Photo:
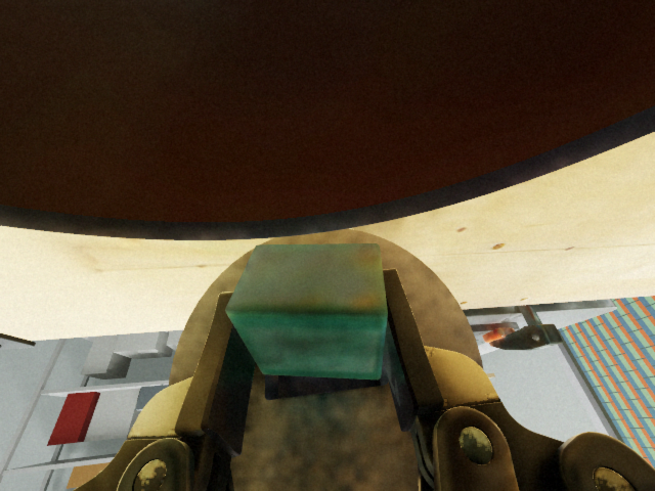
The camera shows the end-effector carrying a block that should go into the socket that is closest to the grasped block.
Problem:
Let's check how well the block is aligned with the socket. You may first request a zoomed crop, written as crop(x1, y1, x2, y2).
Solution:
crop(230, 230, 450, 450)
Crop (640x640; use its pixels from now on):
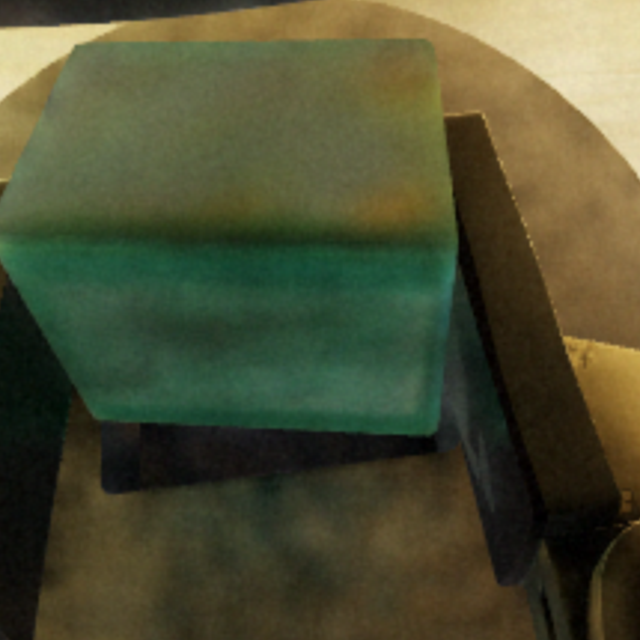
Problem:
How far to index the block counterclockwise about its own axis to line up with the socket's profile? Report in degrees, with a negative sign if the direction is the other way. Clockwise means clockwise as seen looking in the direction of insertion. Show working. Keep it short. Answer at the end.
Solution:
Across its leading end, its midline runs from (118, 321) to (430, 331)
Matched to the socket, that would run from (114, 346) to (425, 306)
So it's rolled about 10° clockwise
So: 10
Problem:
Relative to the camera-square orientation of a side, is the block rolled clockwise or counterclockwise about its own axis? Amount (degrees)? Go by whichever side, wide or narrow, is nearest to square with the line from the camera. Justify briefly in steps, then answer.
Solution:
Across its leading end, its midline runs from (118, 321) to (430, 331)
Square to the camera, that would run from (113, 358) to (422, 294)
So it's rolled about 14° clockwise
So: 14 degrees clockwise
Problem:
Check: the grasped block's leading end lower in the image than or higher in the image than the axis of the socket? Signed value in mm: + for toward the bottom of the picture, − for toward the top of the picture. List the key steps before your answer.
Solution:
Leading end at (270, 326), socket at (270, 341)
Gap along the axis ≈ 4.7 mm
Pushed straight in, it lands at (272, 334)
Its miss has a component of 7.5 px toward the top of the picture
Scale that way ≈ 8.02 px/mm
Offset = 7.5 / 8.02 = 0.9 mm
So: -0.9
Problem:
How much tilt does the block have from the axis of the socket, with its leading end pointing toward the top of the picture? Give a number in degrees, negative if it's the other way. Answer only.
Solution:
-17
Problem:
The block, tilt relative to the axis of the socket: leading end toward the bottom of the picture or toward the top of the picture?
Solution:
Down
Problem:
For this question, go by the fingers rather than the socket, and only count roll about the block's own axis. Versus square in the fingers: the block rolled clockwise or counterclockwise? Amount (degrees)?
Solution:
9 degrees clockwise
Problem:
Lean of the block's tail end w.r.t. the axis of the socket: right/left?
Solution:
Left
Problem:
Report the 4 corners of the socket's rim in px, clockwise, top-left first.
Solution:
(106, 250), (412, 212), (463, 449), (100, 496)
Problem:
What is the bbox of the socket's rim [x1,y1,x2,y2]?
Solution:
[100, 212, 463, 496]
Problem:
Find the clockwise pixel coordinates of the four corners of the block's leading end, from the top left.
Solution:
(141, 237), (423, 242), (438, 441), (90, 424)
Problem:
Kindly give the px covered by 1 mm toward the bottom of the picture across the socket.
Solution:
8.1
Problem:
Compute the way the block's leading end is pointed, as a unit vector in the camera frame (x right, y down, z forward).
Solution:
[0.08, 0.76, 0.64]
